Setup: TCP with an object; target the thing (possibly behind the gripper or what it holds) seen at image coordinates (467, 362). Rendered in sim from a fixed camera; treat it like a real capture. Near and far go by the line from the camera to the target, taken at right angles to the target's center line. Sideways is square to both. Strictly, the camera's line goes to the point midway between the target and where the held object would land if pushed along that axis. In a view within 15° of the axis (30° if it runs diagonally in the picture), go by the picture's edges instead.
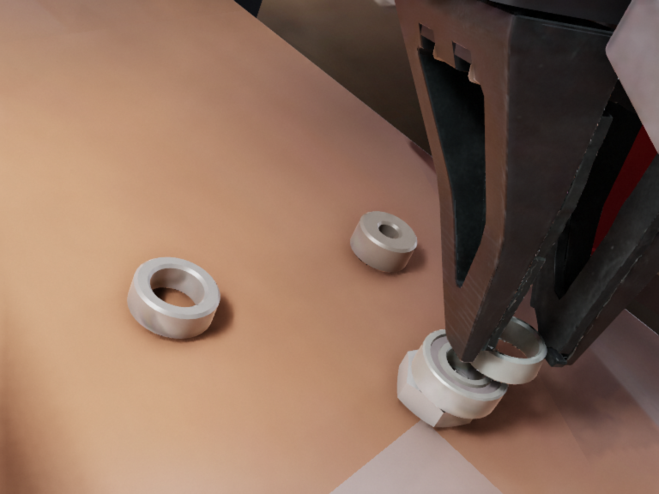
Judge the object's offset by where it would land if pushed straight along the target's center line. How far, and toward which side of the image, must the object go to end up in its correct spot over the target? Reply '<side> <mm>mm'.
left 5.8mm
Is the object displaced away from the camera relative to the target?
Yes
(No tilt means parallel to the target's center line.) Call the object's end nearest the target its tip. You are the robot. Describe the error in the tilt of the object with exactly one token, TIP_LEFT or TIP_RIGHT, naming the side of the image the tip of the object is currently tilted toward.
TIP_RIGHT
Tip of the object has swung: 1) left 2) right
2
